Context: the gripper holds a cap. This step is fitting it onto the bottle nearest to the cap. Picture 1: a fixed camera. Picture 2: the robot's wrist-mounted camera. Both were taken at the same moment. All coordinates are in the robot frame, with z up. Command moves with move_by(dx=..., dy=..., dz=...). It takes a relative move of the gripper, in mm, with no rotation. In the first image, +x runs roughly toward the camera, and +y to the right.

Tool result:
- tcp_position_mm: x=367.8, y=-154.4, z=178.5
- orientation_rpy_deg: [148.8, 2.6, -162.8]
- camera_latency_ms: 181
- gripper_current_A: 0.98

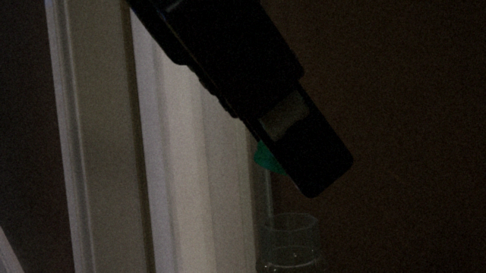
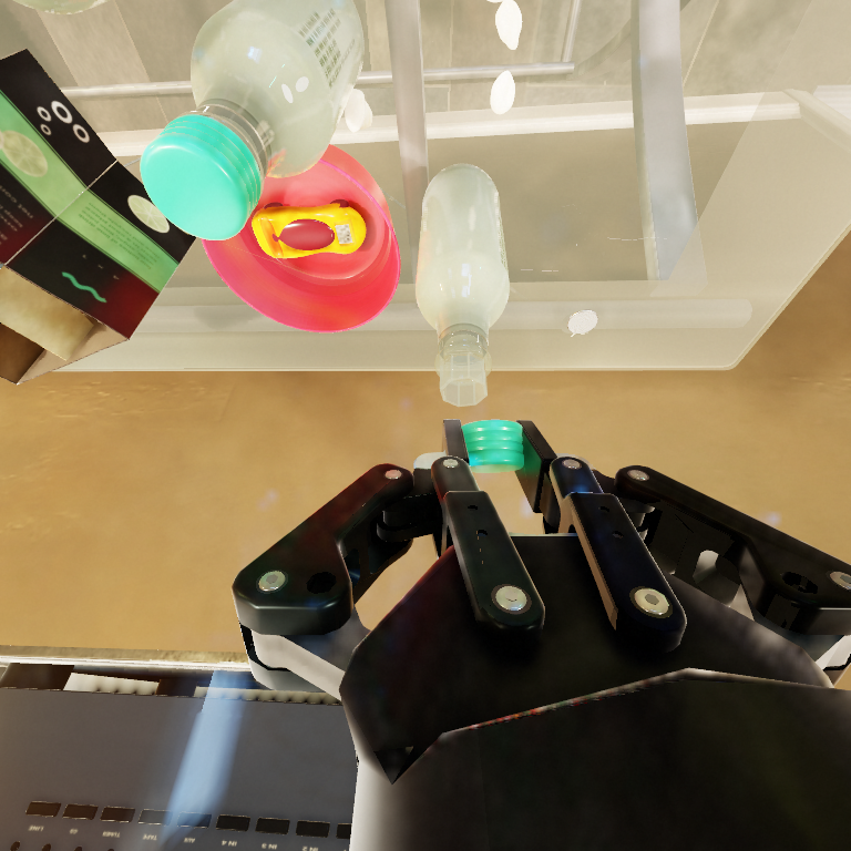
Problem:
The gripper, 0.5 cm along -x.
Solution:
move_by(dx=-5.0, dy=0.0, dz=0.0)
